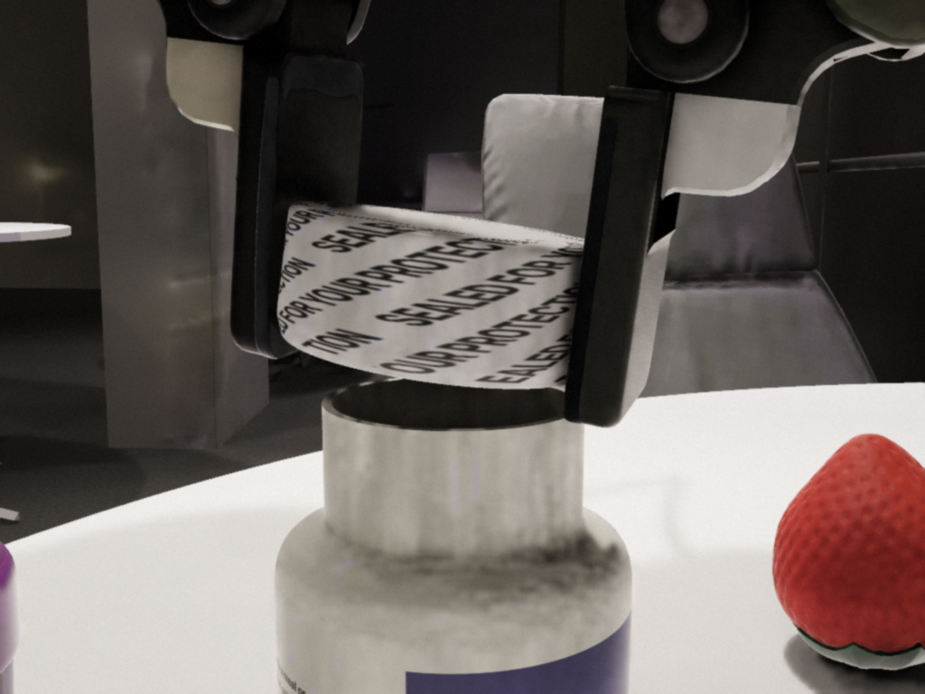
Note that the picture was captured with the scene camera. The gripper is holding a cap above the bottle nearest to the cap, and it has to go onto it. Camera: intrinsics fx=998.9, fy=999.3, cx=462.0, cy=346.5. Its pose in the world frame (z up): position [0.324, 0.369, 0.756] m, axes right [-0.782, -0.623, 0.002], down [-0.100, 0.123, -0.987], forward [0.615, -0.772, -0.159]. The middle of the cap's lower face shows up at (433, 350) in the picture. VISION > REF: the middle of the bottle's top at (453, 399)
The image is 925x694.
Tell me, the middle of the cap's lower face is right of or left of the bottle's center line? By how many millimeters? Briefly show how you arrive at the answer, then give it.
Bottom at (433, 350), bottle at (453, 399)
Gap along the axis ≈ 6.5 mm
Pushed straight on, it lands at (433, 400)
Its miss has a component of 19.9 px left
Scale that way ≈ 7.82 px/mm
Offset = 19.9 / 7.82 = 2.5 mm
Answer: Left, 2.5 mm

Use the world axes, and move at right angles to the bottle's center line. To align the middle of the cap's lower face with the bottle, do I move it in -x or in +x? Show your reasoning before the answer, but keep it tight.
Move right ≈ 2.5 mm, along [-0.77, -0.64, 0.00]
Move away from the camera ≈ 0.5 mm, along [0.64, -0.77, 0.00]
x: 2.5 × -0.77 + 0.5 × 0.64 = -1.6 mm
Answer: -x

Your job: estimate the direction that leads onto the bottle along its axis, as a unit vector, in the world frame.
[0.00, 0.00, -1.00]

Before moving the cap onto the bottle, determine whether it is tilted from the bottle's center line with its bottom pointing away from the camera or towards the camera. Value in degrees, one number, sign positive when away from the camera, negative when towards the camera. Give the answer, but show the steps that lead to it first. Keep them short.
Bottom at (433, 350)
10 mm back along its center line: (444, 272)
If it were straight, that would be at (433, 271)
The difference has a component of 0.2 px towards the camera
At about 0.68 px/mm, that's 0.2 / 0.68 = 0.3 mm
Its top leans asin(0.3 / 10) = 2° that way, so its bottom points away from the camera
Answer: 2

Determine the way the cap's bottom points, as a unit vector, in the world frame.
[0.12, 0.07, -0.99]

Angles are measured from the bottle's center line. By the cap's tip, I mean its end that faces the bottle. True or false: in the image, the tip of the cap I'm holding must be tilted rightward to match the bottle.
True

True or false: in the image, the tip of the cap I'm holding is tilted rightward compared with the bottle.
False
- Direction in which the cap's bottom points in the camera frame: [-0.14, 0.97, 0.18]
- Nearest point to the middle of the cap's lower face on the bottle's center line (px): (453, 350)
